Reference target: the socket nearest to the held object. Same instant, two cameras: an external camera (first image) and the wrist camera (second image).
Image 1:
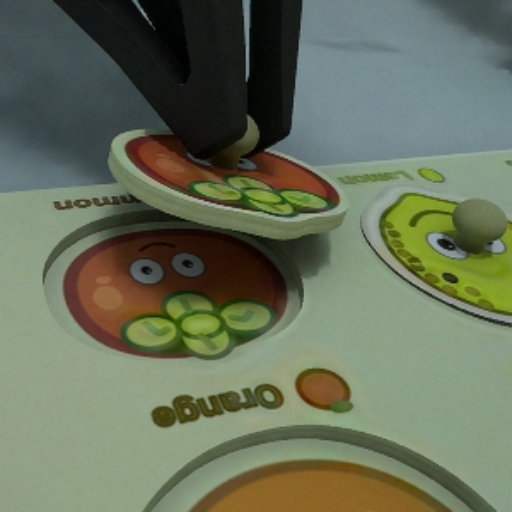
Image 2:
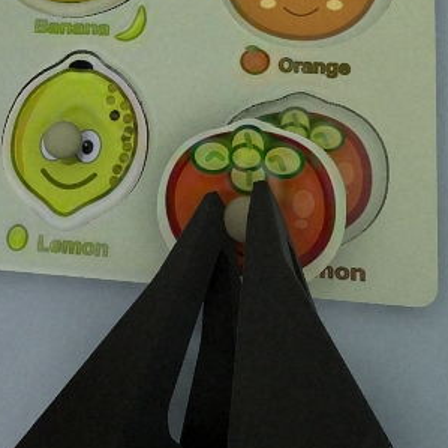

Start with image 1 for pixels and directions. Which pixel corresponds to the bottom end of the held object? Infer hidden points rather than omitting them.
(229, 185)
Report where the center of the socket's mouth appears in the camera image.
(175, 272)
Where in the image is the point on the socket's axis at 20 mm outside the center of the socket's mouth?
(185, 192)
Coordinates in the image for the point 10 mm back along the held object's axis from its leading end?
(241, 142)
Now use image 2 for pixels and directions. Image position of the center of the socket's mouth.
(298, 172)
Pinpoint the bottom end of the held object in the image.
(249, 203)
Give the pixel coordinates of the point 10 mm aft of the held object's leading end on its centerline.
(241, 208)
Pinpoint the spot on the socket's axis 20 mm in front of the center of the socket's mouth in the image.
(303, 169)
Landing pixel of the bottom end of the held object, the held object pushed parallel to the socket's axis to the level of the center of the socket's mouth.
(250, 203)
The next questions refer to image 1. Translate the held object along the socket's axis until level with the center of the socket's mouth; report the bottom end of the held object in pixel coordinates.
(220, 235)
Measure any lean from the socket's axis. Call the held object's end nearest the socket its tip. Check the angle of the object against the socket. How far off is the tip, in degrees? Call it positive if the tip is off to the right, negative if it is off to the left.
-7°
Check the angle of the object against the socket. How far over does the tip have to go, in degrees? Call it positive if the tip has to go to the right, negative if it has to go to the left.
+7°
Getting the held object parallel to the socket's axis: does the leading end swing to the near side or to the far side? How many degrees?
11 degrees to the far side
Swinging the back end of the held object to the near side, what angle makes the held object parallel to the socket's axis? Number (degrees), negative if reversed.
11
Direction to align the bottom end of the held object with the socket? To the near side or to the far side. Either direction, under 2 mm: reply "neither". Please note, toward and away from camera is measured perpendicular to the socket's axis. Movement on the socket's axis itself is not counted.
Near side
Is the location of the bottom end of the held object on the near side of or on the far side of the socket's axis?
Far side
